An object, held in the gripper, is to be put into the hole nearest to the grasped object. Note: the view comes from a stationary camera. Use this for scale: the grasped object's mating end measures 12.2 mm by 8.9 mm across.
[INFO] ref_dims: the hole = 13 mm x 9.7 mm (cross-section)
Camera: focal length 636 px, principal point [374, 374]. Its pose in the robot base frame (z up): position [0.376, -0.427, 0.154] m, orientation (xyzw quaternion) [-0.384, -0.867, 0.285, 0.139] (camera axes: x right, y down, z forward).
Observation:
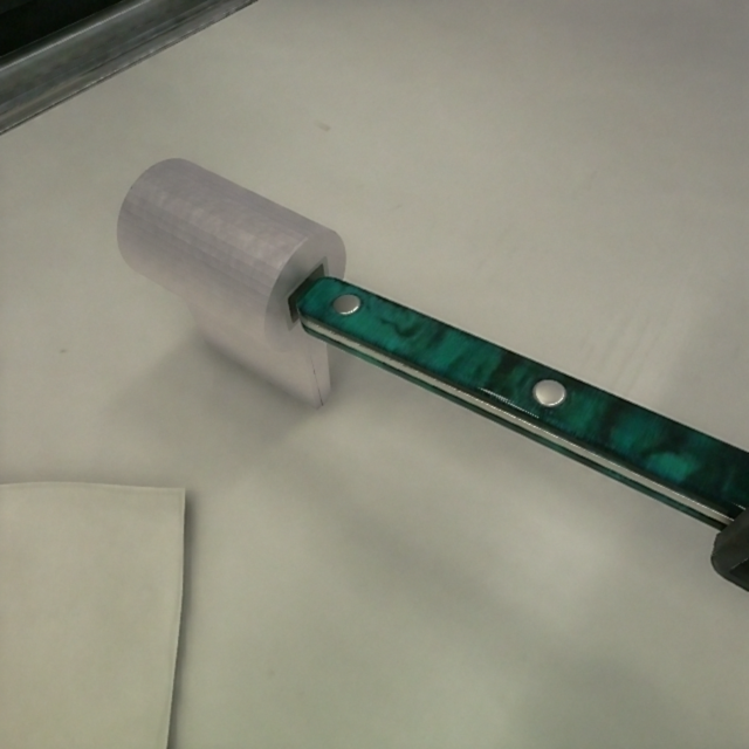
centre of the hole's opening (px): [307, 293]
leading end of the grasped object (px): [306, 299]
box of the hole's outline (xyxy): [286, 261, 326, 325]
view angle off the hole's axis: 62°
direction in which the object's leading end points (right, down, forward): [-0.82, -0.40, 0.41]
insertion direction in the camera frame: [-0.83, -0.46, 0.32]
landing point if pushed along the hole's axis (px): [302, 297]

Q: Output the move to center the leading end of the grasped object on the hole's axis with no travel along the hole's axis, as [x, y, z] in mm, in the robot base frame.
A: [-1.7, -0.2, -0.4]

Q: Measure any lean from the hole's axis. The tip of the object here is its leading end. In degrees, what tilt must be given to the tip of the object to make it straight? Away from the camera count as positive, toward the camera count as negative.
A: -5°

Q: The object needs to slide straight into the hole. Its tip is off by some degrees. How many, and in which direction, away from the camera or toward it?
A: 5 degrees, away from the camera.

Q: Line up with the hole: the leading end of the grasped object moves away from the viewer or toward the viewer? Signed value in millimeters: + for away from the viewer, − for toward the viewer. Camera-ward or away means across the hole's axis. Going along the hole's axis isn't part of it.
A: 1

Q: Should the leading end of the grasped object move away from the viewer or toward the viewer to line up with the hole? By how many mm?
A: away, 1 mm

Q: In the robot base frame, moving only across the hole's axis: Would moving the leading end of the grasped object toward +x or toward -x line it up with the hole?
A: -x

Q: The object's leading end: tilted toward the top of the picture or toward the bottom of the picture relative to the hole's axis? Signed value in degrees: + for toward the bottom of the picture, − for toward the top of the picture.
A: 3

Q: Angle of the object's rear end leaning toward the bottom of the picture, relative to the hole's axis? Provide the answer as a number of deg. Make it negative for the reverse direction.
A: -3

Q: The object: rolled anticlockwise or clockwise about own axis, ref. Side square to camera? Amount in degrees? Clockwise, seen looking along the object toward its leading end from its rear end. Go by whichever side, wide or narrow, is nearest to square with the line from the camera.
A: clockwise, 34°
